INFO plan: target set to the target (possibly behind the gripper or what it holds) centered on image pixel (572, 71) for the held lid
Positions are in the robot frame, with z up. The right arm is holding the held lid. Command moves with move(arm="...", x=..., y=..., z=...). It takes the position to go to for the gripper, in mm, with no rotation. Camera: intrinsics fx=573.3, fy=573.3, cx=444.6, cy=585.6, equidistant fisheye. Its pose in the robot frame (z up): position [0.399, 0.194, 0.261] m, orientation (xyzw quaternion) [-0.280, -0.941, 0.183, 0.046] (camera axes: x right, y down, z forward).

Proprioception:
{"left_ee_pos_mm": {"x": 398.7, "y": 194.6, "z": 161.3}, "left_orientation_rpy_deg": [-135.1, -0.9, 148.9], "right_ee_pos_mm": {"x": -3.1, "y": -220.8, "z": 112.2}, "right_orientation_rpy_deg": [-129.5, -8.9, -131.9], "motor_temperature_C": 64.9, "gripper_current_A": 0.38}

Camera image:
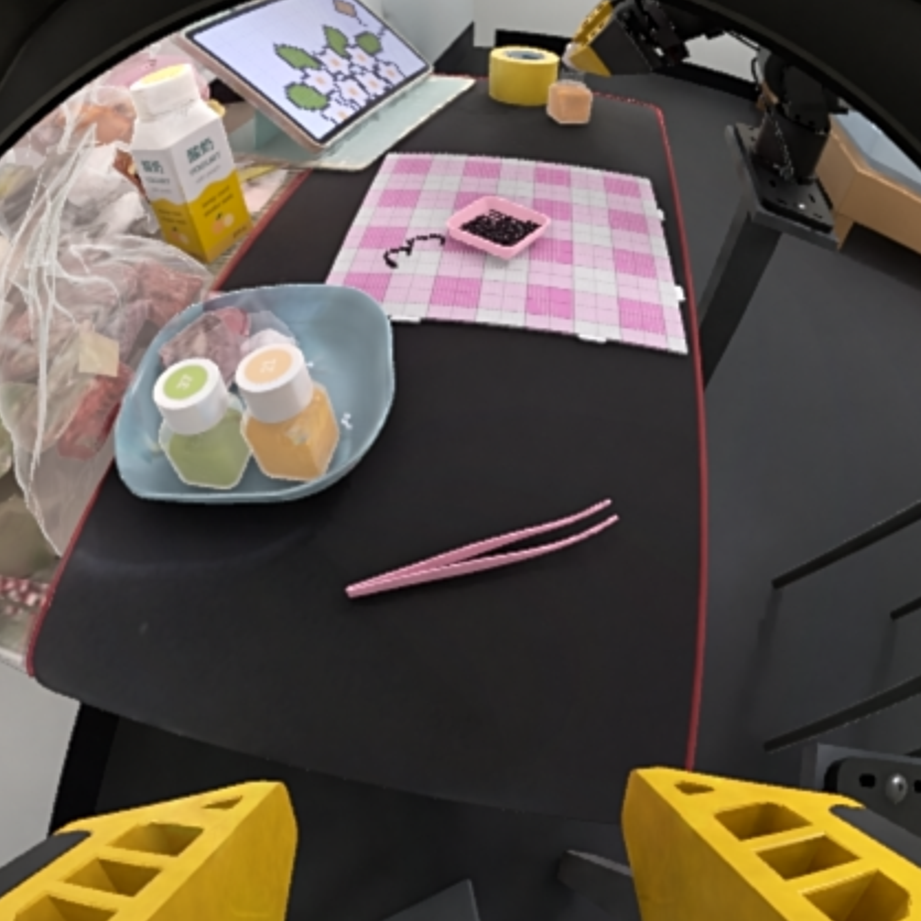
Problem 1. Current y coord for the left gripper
194.6 mm
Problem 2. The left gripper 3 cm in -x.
move(arm="left", x=368.7, y=194.6, z=161.3)
